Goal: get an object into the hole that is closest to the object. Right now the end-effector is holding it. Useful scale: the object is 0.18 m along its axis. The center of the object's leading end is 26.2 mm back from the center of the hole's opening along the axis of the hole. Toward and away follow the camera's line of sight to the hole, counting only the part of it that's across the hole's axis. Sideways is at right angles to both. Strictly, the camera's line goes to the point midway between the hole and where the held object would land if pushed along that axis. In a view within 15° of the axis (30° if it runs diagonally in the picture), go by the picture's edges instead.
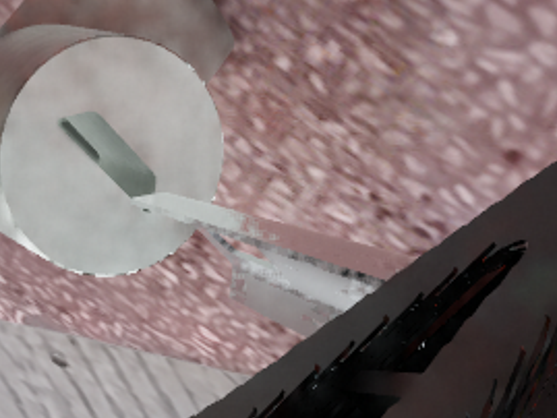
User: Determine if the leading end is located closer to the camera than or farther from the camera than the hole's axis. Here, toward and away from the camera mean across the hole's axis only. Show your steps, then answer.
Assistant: Leading end at (191, 237), hole at (114, 155)
Gap along the axis ≈ 26.2 mm
Pushed straight in, it lands at (131, 211)
Its miss has a component of 36.8 px farther from the camera
Scale that way ≈ 5.67 px/mm
Offset = 36.8 / 5.67 = 6.5 mm
Answer: farther
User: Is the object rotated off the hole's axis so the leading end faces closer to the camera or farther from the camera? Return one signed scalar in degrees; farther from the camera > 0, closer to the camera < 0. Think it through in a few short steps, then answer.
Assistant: Leading end at (191, 237)
50 mm back along its center line: (266, 266)
If it were straight, that would be at (346, 305)
The difference has a component of 83.3 px closer to the camera
At about 7.32 px/mm, that's 83.3 / 7.32 = 11.4 mm
Its back end leans asin(11.4 / 50) = 13° that way, so its leading end points farther from the camera
Answer: 13
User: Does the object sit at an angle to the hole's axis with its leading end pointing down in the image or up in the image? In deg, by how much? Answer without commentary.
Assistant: down, 1 degree
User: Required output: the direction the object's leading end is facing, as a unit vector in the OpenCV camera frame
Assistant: [-0.17, 0.14, 0.97]
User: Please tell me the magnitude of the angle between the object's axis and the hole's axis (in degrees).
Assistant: 13 degrees
